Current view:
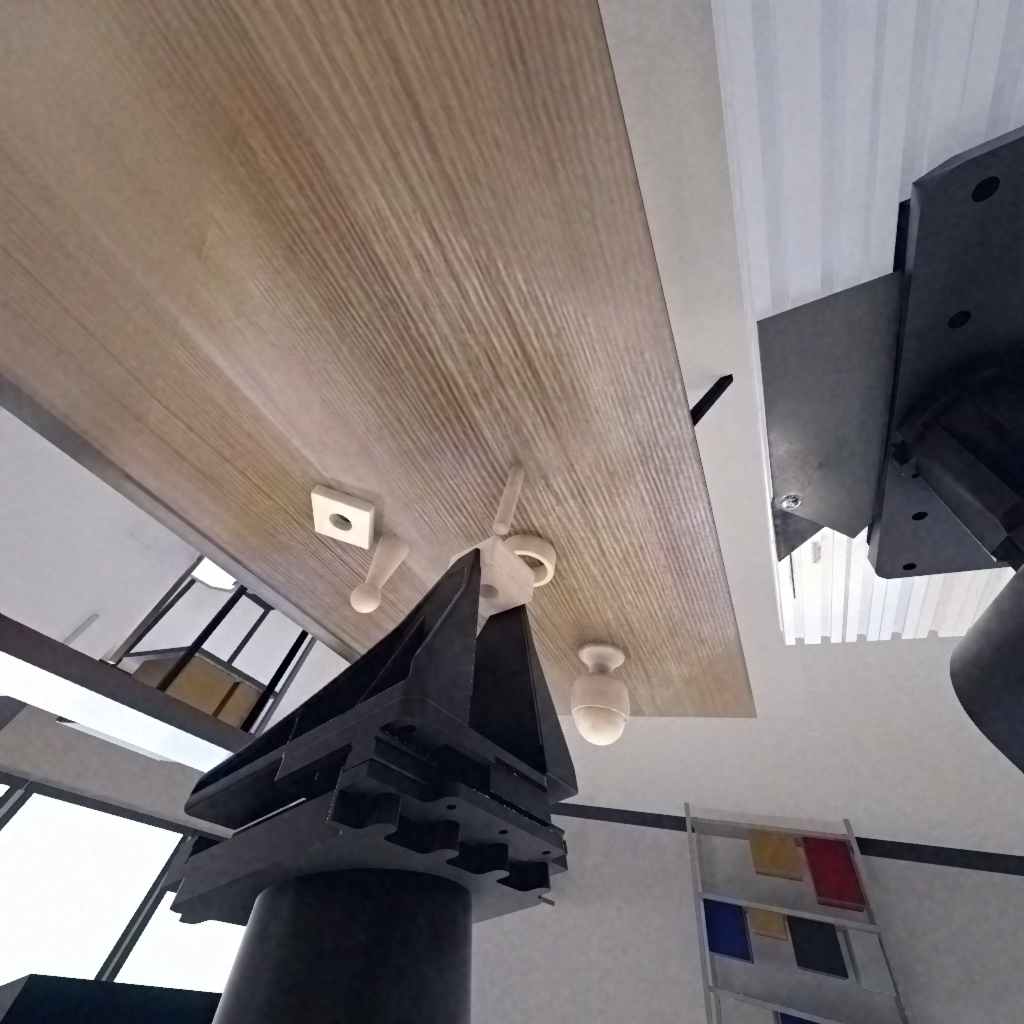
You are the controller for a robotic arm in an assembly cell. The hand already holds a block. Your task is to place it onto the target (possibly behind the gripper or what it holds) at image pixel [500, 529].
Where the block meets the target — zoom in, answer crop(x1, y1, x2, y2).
crop(420, 500, 530, 610)
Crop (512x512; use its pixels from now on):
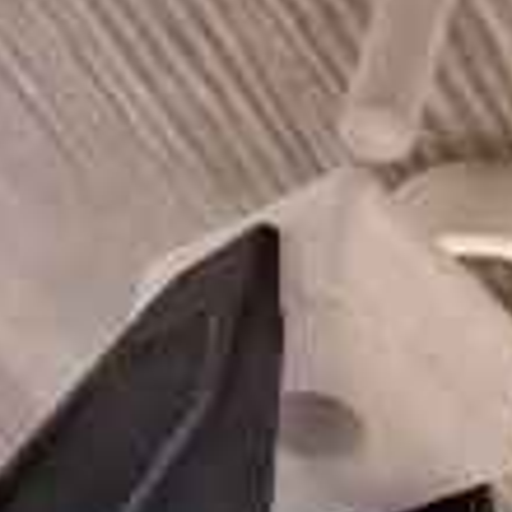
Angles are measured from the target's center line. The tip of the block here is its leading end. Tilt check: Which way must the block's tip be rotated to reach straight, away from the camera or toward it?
The tip must be rotated 3° toward the camera.
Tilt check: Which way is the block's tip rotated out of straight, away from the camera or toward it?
The tip is rotated 3° away from the camera.
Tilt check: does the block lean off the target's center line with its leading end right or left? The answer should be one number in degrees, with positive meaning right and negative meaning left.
-3
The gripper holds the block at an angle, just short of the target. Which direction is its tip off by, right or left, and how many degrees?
Left, 3 degrees
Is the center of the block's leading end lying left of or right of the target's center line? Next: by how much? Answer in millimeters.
Right, 1.7 mm
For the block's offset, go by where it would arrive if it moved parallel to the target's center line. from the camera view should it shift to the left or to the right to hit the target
to the left
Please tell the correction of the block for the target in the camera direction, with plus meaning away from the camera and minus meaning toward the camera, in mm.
+2.3 mm
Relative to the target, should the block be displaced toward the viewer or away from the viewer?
Away from the viewer
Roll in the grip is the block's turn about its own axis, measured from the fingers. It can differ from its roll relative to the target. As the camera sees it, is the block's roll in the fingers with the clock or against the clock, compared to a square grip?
against the clock
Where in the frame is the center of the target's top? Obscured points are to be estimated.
x=375, y=137
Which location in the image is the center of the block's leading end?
x=343, y=304
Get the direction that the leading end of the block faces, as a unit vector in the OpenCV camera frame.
[0.13, -0.65, 0.75]
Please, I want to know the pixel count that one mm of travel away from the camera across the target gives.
6.1
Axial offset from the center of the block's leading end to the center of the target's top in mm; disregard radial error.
25.2 mm
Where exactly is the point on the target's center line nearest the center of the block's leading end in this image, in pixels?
x=323, y=313
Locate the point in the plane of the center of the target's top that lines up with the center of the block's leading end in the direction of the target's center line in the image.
x=393, y=128
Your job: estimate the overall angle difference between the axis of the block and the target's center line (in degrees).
4°
